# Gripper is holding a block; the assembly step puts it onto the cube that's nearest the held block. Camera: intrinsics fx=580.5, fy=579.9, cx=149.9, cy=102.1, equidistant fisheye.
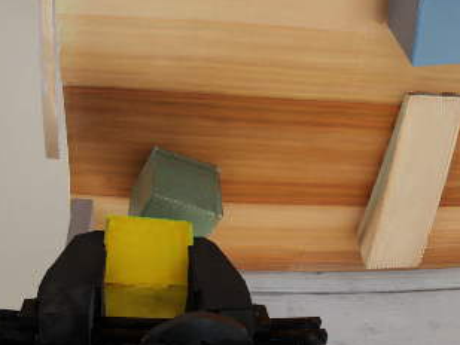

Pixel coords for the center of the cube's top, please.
[173, 229]
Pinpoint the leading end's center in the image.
[144, 243]
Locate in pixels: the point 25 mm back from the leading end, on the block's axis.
[143, 302]
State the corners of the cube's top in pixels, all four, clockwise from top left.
[152, 194], [224, 216], [192, 260], [124, 241]
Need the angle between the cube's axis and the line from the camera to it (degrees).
48 degrees
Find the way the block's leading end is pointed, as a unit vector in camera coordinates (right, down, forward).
[0.01, -0.59, 0.81]
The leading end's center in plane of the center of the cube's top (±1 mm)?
No
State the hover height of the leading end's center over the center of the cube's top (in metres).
0.022 m
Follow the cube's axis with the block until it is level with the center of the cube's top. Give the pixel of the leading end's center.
[146, 200]
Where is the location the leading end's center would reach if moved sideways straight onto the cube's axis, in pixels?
[173, 272]
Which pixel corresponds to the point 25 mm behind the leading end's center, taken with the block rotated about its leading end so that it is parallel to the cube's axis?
[142, 302]
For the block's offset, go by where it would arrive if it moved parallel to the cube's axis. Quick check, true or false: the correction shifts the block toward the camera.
False
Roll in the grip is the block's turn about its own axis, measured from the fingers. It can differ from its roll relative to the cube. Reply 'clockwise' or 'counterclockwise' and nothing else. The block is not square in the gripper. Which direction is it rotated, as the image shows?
clockwise
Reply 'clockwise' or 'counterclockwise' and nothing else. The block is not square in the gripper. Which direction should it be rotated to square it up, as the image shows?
counterclockwise
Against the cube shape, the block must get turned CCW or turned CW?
CW
